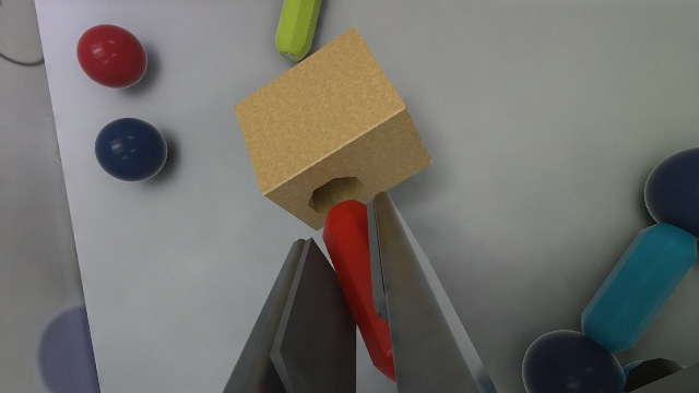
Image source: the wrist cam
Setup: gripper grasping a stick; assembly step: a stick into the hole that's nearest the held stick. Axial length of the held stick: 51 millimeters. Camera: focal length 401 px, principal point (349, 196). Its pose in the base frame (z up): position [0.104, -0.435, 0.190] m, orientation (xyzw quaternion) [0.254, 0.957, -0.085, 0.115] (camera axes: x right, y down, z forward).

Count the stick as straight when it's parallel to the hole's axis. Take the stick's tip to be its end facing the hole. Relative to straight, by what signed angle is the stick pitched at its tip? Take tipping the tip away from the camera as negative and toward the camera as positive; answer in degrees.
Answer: +4°

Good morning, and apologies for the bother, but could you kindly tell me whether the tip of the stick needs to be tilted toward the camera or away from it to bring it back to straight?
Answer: Away

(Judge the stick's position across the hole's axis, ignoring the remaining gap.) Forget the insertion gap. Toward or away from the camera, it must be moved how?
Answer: Away from the camera

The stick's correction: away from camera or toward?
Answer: Away from the camera.

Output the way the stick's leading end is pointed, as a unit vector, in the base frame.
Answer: [-0.01, -0.97, -0.26]

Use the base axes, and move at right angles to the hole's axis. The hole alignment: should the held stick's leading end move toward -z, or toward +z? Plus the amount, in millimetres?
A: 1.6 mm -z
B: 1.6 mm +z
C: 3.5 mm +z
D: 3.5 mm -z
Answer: D

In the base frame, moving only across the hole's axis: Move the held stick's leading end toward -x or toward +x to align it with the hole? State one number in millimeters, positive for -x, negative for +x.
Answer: -1.1

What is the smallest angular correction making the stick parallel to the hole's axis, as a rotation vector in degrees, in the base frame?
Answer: [4, 0, 0]
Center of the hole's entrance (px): (336, 195)
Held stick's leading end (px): (343, 209)
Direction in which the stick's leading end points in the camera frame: [-0.37, -0.80, 0.46]
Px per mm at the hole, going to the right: 3.1
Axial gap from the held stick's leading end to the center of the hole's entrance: 8.1 mm
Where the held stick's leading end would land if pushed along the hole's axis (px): (334, 189)
